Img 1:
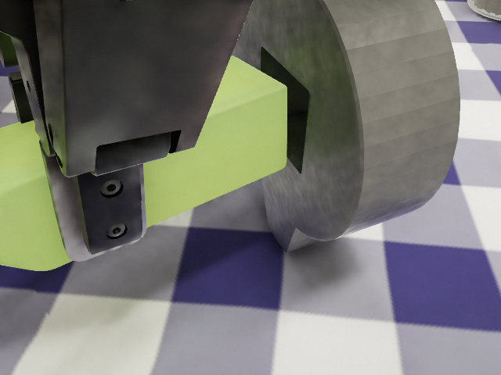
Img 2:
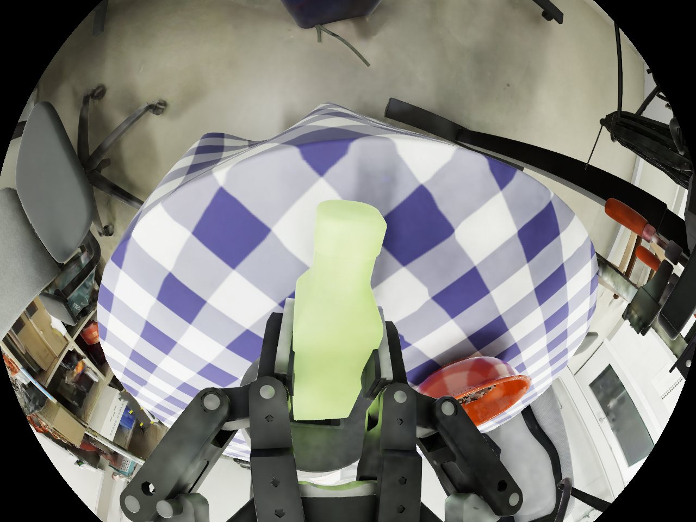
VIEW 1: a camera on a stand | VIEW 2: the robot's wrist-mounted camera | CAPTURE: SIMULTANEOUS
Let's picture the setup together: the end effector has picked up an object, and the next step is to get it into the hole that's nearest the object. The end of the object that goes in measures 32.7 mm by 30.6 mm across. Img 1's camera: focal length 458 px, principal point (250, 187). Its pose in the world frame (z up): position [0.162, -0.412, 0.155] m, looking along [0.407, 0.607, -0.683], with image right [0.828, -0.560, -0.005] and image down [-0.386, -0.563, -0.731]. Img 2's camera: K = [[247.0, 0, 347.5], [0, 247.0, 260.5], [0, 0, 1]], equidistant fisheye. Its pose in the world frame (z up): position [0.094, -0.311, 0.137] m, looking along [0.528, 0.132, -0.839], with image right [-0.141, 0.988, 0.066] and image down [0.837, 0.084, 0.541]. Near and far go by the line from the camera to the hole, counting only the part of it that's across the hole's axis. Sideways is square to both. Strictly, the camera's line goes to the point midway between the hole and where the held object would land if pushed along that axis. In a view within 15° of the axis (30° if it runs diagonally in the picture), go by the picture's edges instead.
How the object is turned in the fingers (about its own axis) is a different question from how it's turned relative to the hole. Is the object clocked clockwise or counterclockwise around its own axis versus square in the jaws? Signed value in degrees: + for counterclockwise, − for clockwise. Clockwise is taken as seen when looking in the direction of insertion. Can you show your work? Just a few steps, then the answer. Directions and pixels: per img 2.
Across its leading end, its midline runs from (293, 399) to (343, 398)
Square in the fingers, that would run from (293, 397) to (343, 400)
So it's rolled about 6° counterclockwise
Answer: 6
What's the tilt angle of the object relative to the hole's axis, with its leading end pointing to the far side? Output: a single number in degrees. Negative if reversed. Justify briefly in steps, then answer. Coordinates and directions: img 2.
Leading end at (318, 399)
50 mm back along its center line: (326, 353)
If it were straight, that would be at (343, 355)
The difference has a component of 5.1 px to the near side
At about 1.63 px/mm, that's 5.1 / 1.63 = 3.1 mm
Its tail end leans asin(3.1 / 50) = 4° that way, so its leading end points to the far side
Answer: 4
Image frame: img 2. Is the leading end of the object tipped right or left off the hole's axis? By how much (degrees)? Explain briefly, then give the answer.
Leading end at (318, 399)
50 mm back along its center line: (326, 353)
If it were straight, that would be at (343, 355)
The difference has a component of 15.7 px left
At about 2.14 px/mm, that's 15.7 / 2.14 = 7.3 mm
Its tail end leans asin(7.3 / 50) = 8° that way, so its leading end points right
Answer: right, 8 degrees
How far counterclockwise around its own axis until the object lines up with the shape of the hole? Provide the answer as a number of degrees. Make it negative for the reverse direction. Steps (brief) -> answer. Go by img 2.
Across its leading end, its midline runs from (293, 399) to (343, 398)
Matched to the hole, that would run from (293, 397) to (343, 399)
So it's rolled about 5° counterclockwise
Answer: -5
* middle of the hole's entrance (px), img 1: (281, 109)
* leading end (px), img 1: (263, 108)
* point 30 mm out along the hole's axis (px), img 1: (198, 130)
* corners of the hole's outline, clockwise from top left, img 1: (260, 43), (309, 92), (302, 176), (259, 122)
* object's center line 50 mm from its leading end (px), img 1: (124, 160)
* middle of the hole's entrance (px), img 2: (313, 401)
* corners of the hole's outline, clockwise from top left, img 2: (288, 376), (338, 383), (341, 426), (284, 421)
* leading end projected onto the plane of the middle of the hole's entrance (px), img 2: (316, 402)
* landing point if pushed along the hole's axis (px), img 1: (278, 105)
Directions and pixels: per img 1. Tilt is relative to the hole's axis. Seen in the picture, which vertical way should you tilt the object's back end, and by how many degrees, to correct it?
Up, 6°
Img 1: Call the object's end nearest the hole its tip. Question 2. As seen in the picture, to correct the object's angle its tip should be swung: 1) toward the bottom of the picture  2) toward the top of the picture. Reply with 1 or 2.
1
